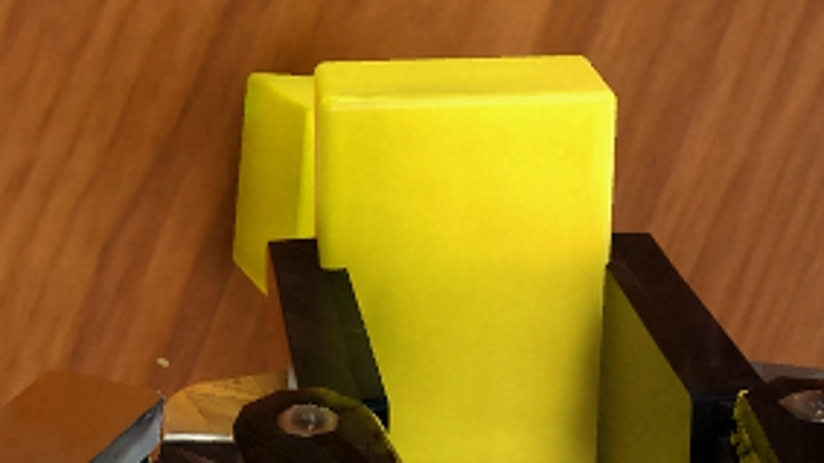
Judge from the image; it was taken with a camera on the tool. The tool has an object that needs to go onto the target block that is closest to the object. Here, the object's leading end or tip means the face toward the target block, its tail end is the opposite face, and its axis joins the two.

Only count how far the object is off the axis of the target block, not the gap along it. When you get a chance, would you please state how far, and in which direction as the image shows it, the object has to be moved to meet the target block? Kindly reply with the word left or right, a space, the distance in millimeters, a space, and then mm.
right 8.2 mm

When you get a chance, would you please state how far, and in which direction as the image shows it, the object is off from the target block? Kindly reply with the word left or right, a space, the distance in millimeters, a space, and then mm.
left 8.2 mm

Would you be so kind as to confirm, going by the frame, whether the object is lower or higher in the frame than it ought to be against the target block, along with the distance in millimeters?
Lower, 1.8 mm

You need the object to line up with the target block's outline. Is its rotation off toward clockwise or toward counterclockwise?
It's off toward counterclockwise.

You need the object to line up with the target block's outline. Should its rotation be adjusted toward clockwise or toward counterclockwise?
It should be adjusted toward clockwise.

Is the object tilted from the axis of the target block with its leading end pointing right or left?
Right

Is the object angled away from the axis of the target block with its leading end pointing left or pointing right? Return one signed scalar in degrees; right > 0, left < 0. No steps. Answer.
12

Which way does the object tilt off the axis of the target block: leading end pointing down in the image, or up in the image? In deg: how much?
Up, 6°
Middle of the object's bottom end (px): (445, 322)
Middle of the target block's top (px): (401, 222)
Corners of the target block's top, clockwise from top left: (308, 106), (515, 118), (489, 332), (285, 327)
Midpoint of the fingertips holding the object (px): (452, 319)
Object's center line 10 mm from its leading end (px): (462, 362)
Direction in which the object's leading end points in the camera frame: [-0.01, -0.24, 0.97]
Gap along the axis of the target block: 35.7 mm
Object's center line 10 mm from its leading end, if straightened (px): (482, 352)
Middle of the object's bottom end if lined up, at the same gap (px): (515, 302)
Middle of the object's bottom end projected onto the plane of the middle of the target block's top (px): (342, 238)
